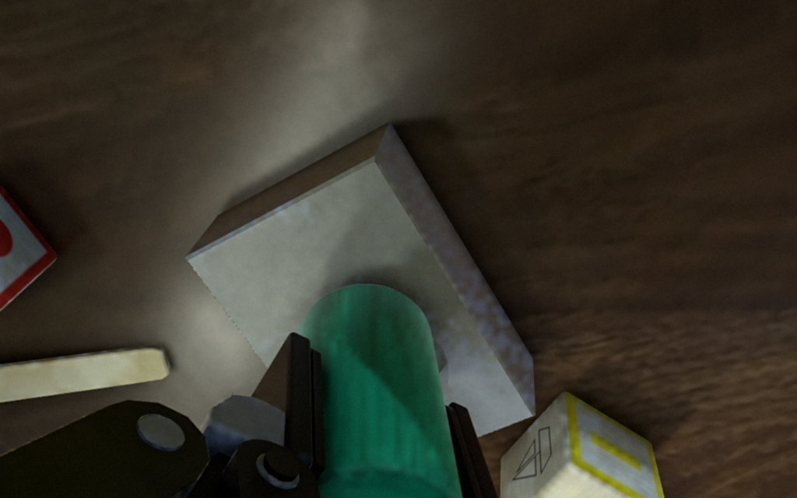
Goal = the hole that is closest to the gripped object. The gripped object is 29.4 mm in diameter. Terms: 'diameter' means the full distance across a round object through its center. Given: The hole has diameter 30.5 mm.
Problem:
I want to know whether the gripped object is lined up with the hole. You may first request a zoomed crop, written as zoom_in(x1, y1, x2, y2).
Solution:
zoom_in(100, 38, 560, 498)
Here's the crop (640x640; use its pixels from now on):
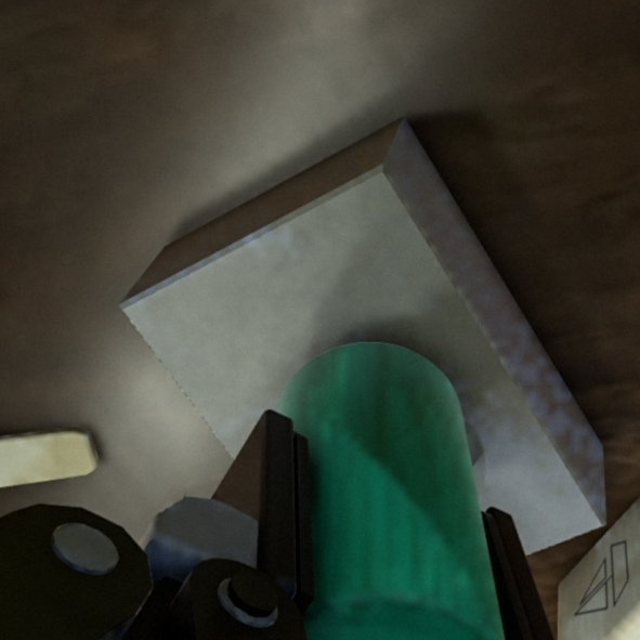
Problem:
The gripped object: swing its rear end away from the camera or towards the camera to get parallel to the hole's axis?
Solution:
away
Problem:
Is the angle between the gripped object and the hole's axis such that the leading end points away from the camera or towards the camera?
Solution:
away
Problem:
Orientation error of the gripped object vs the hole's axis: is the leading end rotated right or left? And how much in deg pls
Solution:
10° left
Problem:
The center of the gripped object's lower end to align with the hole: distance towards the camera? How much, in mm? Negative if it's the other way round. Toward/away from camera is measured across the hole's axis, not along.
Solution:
-11.9
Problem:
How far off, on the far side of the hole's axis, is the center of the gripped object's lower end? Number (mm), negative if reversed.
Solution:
-11.9
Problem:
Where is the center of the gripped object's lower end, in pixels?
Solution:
(368, 422)
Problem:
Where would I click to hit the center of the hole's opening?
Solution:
(394, 464)
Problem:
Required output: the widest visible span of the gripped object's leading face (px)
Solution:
188
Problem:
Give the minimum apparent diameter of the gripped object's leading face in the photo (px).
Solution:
160
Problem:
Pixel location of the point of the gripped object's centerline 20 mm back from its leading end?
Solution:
(371, 496)
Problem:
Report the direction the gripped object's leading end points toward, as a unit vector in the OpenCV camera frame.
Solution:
[-0.06, -0.42, 0.91]
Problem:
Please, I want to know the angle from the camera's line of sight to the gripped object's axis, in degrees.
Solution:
31
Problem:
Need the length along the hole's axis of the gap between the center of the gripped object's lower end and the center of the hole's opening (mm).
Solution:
7.6
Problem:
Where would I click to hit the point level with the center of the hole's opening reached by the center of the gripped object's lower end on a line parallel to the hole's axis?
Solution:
(376, 397)
